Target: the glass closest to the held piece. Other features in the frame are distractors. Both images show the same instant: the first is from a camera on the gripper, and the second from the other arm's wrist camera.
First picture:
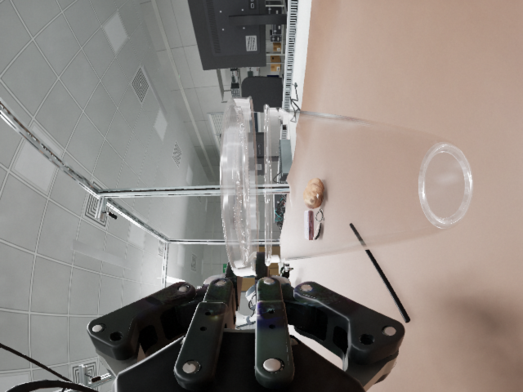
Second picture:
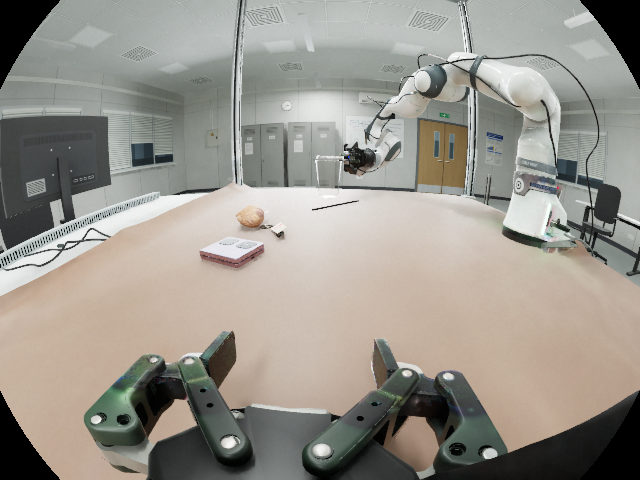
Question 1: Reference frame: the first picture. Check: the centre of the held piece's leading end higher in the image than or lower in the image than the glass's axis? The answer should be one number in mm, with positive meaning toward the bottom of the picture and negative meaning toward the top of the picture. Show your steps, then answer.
Leading end at (255, 186), glass at (264, 185)
Gap along the axis ≈ 4.8 mm
Pushed straight on, it lands at (264, 185)
Its miss has a component of 0.5 px toward the bottom of the picture
Scale that way ≈ 1.68 px/mm
Offset = 0.5 / 1.68 = 0.3 mm
=> 0.3

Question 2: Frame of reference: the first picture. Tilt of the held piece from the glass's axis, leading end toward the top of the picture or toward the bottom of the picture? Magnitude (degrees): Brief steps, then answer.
Leading end at (255, 186)
10 mm back along its center line: (238, 186)
If it were straight, that would be at (238, 186)
The difference has a component of 0.3 px toward the bottom of the picture
At about 1.74 px/mm, that's 0.3 / 1.74 = 0.2 mm
Its back end leans asin(0.2 / 10) = 1° that way, so its leading end points toward the top of the picture
=> up, 1 deg

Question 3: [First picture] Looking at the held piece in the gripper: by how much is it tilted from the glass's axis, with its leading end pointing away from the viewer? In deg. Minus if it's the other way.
0
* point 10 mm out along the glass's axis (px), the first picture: (247, 185)
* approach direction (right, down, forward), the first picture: [1.00, -0.02, -0.01]
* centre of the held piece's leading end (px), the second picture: (330, 159)
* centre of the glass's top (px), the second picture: (328, 160)
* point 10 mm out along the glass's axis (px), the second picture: (328, 157)
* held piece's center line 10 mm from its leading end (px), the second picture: (330, 156)
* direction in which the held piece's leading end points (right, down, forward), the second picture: [-0.02, 0.94, 0.35]
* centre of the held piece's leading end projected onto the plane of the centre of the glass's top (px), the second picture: (330, 160)
